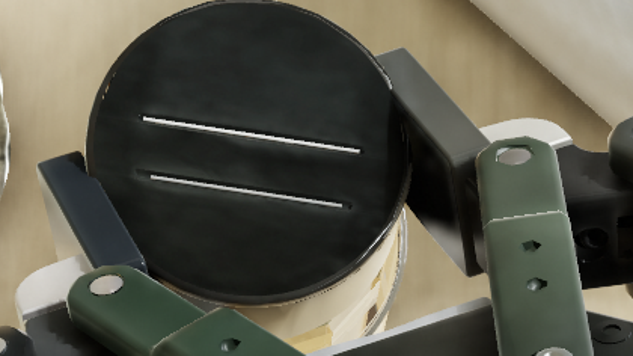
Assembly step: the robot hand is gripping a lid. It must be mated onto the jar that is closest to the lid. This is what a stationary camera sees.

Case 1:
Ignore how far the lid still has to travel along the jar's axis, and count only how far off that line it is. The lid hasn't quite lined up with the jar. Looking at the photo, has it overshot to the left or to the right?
It has overshot to the left.
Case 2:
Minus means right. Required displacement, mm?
-2.2 mm
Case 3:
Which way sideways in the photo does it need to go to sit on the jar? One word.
right
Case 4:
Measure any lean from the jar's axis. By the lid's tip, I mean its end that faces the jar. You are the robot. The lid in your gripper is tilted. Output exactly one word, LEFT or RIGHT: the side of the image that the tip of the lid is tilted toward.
LEFT
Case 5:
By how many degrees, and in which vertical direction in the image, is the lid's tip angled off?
6° down
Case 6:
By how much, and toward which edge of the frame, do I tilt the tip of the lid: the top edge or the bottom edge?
6° toward the top edge
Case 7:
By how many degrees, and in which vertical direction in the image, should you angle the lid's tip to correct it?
6° up
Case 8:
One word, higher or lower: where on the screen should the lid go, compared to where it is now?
lower
